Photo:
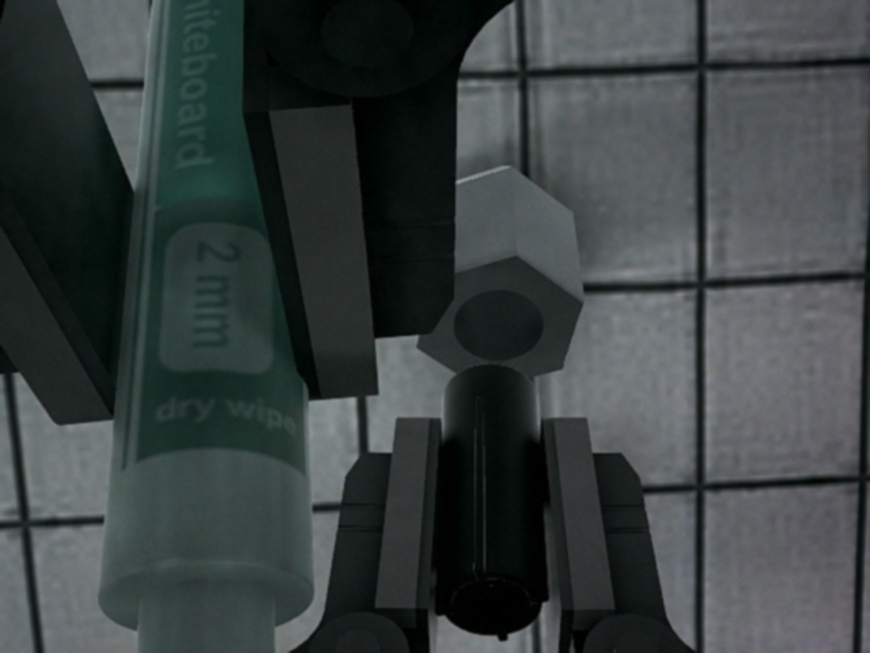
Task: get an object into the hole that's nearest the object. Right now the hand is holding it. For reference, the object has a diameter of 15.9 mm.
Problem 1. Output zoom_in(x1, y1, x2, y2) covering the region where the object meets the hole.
zoom_in(210, 133, 730, 653)
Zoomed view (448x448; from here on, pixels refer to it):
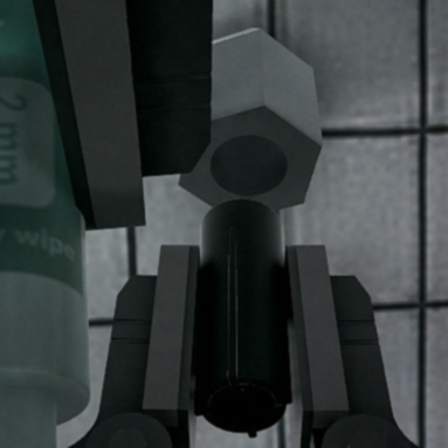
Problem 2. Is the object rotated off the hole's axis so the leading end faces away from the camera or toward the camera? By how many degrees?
away, 1.5 deg
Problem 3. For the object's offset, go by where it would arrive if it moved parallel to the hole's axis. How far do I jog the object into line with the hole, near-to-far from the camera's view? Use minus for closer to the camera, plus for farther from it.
+3.2 mm
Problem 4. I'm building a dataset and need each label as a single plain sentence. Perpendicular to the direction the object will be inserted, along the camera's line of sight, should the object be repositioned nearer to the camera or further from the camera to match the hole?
It should be repositioned further from the camera.
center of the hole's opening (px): (248, 166)
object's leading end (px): (241, 229)
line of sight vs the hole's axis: 38.6 deg
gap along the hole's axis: 23.4 mm
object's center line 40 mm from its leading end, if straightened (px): (243, 403)
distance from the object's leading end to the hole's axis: 3.7 mm
